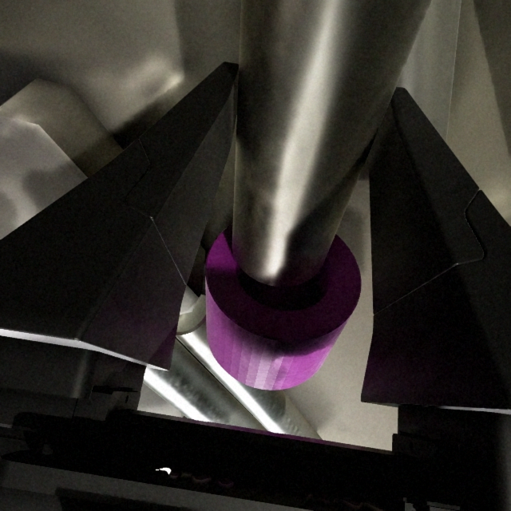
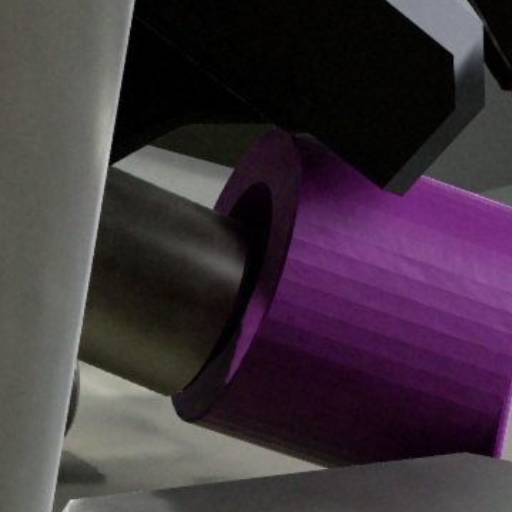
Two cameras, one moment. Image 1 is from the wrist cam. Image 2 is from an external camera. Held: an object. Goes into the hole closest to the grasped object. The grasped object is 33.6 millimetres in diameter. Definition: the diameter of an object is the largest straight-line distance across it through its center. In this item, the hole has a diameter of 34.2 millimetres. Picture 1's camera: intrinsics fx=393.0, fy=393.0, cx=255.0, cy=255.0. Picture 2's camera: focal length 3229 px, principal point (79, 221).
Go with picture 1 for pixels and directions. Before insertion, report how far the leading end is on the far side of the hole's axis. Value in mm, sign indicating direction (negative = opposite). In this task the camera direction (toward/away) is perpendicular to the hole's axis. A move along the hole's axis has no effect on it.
6.9
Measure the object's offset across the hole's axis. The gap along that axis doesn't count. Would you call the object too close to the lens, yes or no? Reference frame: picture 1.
No
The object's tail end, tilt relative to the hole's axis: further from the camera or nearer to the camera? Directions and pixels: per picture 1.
Nearer
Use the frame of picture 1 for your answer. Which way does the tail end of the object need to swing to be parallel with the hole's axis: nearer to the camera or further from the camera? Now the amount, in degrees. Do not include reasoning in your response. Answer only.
5° further
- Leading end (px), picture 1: (278, 247)
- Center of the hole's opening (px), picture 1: (284, 268)
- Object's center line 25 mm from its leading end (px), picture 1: (288, 201)
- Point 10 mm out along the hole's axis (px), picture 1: (288, 250)
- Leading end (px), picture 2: (206, 310)
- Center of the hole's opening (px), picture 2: (231, 272)
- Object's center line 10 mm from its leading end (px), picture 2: (156, 289)
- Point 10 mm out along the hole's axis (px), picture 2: (179, 255)
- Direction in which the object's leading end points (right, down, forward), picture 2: [0.89, 0.38, 0.26]
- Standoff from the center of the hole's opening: 2.2 mm
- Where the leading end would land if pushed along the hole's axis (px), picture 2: (217, 314)
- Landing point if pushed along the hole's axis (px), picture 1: (278, 250)
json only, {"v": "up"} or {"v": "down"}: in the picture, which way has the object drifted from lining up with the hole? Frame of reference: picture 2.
{"v": "down"}
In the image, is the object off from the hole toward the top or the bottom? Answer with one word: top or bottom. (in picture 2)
bottom
